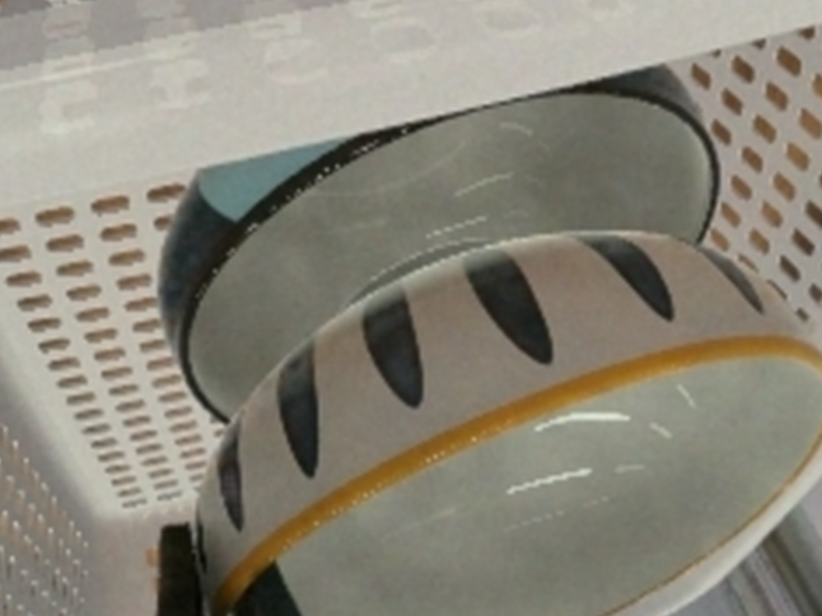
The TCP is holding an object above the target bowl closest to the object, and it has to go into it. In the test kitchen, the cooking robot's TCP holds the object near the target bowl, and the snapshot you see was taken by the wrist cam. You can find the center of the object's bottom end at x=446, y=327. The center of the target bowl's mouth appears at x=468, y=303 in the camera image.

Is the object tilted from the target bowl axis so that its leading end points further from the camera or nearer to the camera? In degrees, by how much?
Further, 4°
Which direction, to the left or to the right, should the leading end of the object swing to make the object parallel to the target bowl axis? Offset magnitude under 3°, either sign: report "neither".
neither
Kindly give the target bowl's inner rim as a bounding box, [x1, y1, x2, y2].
[193, 96, 712, 445]
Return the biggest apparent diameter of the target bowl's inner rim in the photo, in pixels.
559 px
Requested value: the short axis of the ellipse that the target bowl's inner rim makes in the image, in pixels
285 px
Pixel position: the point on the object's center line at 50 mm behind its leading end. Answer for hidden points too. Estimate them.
x=544, y=548
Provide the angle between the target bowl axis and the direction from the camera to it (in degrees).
60°
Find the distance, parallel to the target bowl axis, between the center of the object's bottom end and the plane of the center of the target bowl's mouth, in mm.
3.2 mm
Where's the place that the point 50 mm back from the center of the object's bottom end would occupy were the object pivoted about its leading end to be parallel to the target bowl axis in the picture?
x=547, y=554
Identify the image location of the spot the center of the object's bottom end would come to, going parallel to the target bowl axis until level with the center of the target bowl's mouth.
x=440, y=315
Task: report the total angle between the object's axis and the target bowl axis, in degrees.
4°
